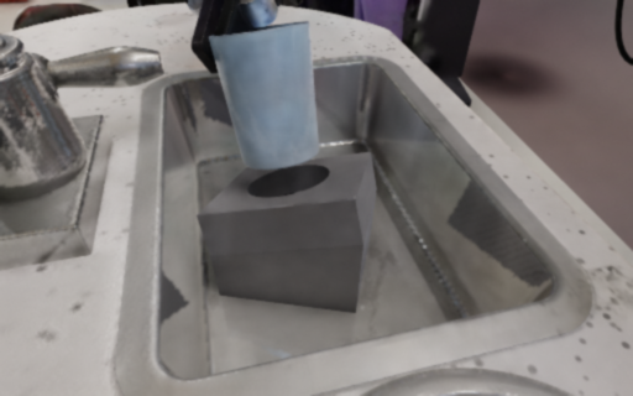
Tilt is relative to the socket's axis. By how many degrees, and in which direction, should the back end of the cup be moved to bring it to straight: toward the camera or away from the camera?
3°, away from the camera

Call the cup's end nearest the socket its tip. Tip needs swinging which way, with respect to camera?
Toward the camera.

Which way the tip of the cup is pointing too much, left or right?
It points too much to the left.

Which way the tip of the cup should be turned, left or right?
It should be turned to the right.
